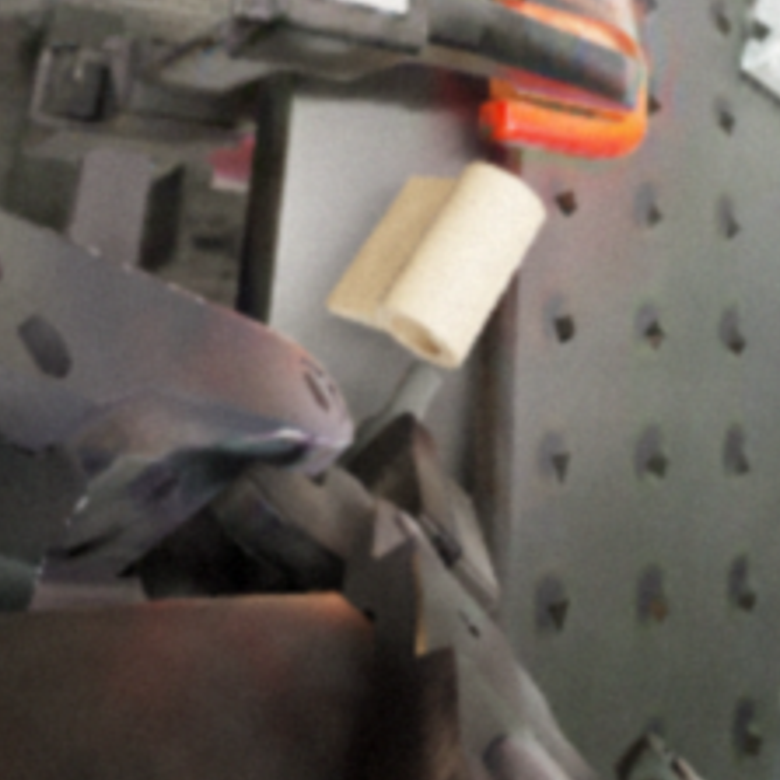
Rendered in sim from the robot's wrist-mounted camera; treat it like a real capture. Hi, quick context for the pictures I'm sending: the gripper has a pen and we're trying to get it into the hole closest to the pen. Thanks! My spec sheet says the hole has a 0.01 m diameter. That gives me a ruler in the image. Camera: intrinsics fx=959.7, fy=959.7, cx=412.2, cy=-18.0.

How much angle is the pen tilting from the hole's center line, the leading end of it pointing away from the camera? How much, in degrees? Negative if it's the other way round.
6
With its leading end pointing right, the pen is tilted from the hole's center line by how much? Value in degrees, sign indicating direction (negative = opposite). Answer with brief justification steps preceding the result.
Leading end at (425, 371)
10 mm back along its center line: (395, 423)
If it were straight, that would be at (393, 424)
The difference has a component of 0.6 px right
At about 6.24 px/mm, that's 0.6 / 6.24 = 0.1 mm
Its back end leans asin(0.1 / 10) = 1° that way, so its leading end points left
=> -1
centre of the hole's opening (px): (415, 337)
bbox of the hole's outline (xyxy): [391, 319, 440, 355]
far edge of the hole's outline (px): (412, 344)
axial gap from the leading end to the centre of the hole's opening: 4.3 mm
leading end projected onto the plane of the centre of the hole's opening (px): (438, 349)
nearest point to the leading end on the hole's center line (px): (402, 358)
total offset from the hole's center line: 4.7 mm
